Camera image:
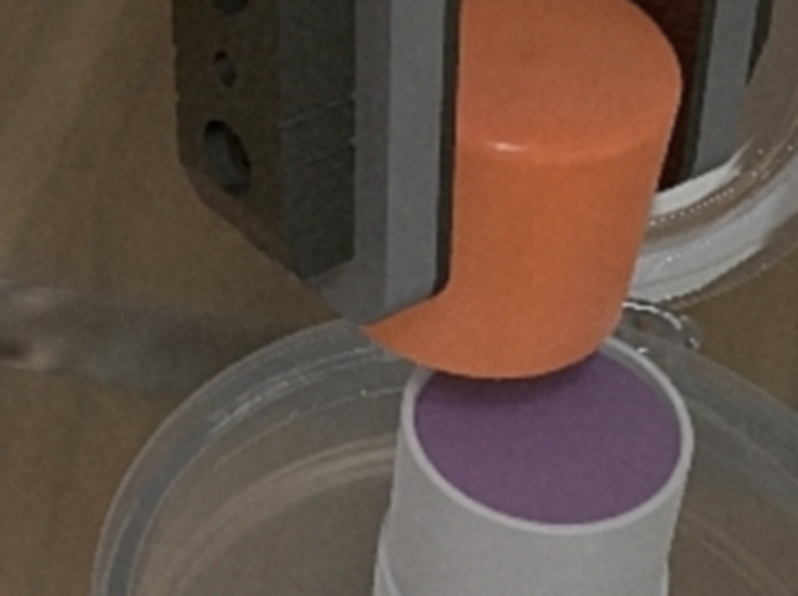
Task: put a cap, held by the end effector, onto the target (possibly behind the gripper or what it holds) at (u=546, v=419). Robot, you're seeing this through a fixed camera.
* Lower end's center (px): (472, 268)
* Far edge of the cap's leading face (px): (488, 172)
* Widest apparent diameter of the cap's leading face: 309 px
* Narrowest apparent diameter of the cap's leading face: 204 px
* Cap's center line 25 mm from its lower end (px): (521, 44)
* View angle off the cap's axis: 48°
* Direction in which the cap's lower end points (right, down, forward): [-0.08, 0.76, 0.64]
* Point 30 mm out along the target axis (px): (591, 154)
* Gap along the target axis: 6.3 mm
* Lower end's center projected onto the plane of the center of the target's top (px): (465, 319)

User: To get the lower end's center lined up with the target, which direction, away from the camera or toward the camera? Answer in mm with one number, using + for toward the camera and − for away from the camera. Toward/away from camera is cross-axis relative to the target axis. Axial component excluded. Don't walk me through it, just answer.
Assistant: 10.7

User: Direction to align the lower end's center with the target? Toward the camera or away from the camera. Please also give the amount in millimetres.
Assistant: Toward, 10.7 mm

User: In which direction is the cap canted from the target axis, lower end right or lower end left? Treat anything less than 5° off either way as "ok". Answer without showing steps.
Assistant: ok

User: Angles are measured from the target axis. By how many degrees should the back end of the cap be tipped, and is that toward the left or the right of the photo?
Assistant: 4°, toward the left.

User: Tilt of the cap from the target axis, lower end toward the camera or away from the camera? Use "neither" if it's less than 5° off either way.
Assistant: neither
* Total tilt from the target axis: 4°
